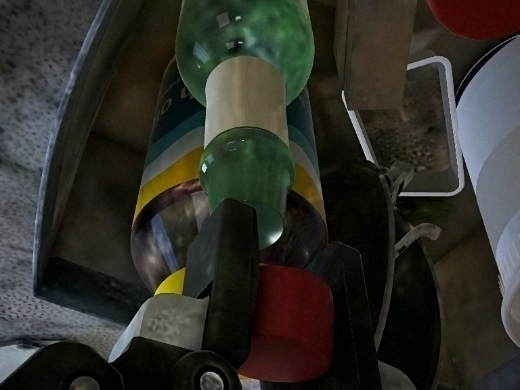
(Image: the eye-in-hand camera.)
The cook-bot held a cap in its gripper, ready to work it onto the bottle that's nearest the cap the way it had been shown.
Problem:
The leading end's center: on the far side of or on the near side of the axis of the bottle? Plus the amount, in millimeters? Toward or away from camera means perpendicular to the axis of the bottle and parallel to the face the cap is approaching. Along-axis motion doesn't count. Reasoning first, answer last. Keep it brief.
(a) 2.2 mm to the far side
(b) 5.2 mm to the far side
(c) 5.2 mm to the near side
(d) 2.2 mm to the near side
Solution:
Leading end at x=278, y=293, bottle at x=247, y=227
Gap along the axis ≈ 21.6 mm
Pushed straight on, it lands at x=273, y=220
Its miss has a component of 6.5 px to the near side
Scale that way ≈ 2.9 px/mm
Offset = 6.5 / 2.9 = 2.2 mm
Final answer: d
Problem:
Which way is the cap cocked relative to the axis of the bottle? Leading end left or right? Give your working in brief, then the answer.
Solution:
Leading end at x=278, y=293
10 mm back along its center line: x=273, y=338
If it were straight, that would be at x=280, y=334
The difference has a component of 6.7 px left
At about 5.03 px/mm, that's 6.7 / 5.03 = 1.3 mm
Its back end leans asin(1.3 / 10) = 7° that way, so its leading end points right
Final answer: right
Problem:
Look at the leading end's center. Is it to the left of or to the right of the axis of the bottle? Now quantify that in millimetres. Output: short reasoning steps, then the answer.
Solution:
Leading end at x=278, y=293, bottle at x=247, y=227
Gap along the axis ≈ 21.6 mm
Pushed straight on, it lands at x=273, y=220
Its miss has a component of 26.3 px right
Scale that way ≈ 4.17 px/mm
Offset = 26.3 / 4.17 = 6.3 mm
Final answer: right, 6.3 mm
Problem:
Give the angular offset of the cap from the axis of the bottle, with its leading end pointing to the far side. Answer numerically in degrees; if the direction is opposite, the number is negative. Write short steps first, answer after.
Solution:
Leading end at x=278, y=293
10 mm back along its center line: x=273, y=338
If it were straight, that would be at x=280, y=334
The difference has a component of 4.1 px to the far side
At about 2.81 px/mm, that's 4.1 / 2.81 = 1.5 mm
Its back end leans asin(1.5 / 10) = 9° that way, so its leading end points to the near side
Final answer: -9
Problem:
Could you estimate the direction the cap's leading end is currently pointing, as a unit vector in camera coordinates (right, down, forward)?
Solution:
[0.11, -0.78, 0.61]
